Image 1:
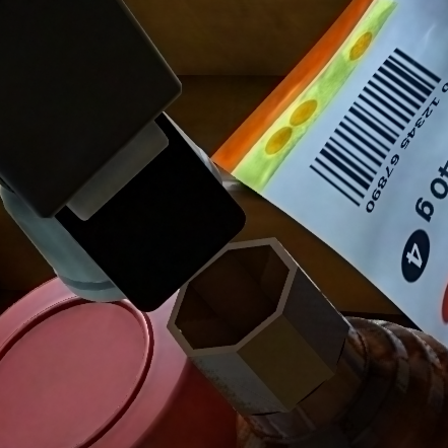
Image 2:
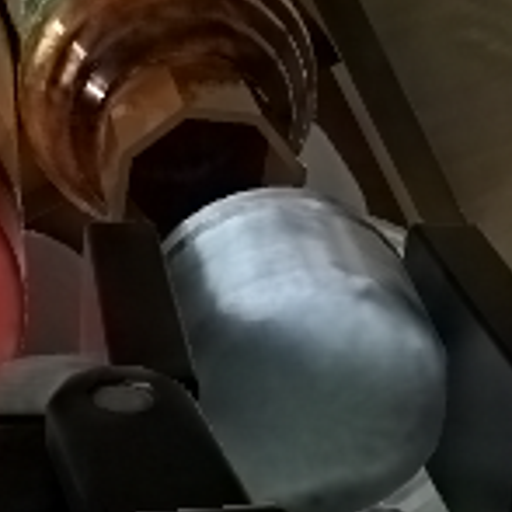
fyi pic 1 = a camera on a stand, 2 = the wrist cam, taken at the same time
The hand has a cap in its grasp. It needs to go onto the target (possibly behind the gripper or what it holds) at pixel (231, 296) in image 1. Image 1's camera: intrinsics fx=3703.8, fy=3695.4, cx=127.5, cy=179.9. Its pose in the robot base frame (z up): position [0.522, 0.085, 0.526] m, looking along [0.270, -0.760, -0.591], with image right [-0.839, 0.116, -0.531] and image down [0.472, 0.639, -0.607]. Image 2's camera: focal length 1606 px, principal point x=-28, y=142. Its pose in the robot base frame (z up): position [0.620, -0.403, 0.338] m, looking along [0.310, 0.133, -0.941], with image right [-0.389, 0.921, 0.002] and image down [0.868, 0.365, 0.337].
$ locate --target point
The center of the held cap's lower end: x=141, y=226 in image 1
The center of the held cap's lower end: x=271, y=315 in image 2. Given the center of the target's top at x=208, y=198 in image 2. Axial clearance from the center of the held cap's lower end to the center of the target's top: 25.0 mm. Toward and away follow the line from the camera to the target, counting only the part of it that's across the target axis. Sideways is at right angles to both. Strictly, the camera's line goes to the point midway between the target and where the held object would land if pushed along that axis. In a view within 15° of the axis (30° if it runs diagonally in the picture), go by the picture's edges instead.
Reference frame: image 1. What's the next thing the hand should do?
Shift the cap 3.3 mm to the right and 3.6 mm further from the camera. Then slide it straight on.
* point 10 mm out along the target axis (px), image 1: x=199, y=259
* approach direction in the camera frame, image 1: [0.53, 0.61, 0.59]
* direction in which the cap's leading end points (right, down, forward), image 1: [0.52, 0.62, 0.59]
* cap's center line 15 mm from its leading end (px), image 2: x=298, y=380
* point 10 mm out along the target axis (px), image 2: x=220, y=230
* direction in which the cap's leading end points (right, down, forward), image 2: [0.00, -0.33, 0.95]
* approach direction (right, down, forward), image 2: [0.00, -0.34, 0.94]
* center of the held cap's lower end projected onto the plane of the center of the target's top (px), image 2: x=235, y=224
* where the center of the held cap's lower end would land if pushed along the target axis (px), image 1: x=225, y=321
